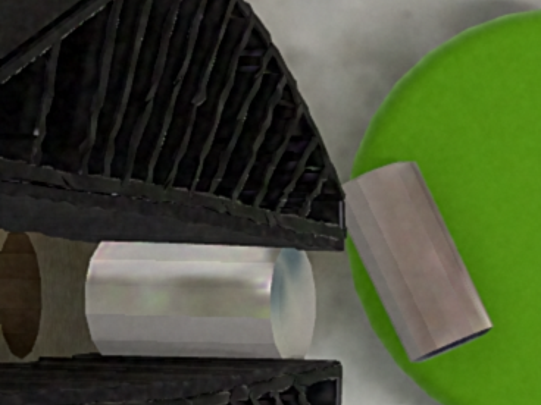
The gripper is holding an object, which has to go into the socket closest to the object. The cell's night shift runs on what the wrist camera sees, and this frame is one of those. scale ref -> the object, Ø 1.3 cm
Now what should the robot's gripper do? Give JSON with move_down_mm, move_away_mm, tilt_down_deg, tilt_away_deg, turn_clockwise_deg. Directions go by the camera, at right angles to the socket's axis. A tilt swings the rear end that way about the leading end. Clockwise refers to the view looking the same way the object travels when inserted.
{"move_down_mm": -0.5, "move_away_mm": 2.4, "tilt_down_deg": 0, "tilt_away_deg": 10, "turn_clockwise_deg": 0}
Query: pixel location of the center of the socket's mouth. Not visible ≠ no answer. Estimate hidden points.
(20, 293)
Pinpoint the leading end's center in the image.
(111, 299)
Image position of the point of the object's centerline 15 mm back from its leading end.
(256, 302)
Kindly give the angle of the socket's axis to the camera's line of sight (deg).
72 deg
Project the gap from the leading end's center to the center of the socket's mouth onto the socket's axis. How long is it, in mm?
9.6 mm
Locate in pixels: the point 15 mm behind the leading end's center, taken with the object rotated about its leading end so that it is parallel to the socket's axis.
(263, 301)
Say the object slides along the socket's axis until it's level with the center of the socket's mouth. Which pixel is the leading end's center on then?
(12, 298)
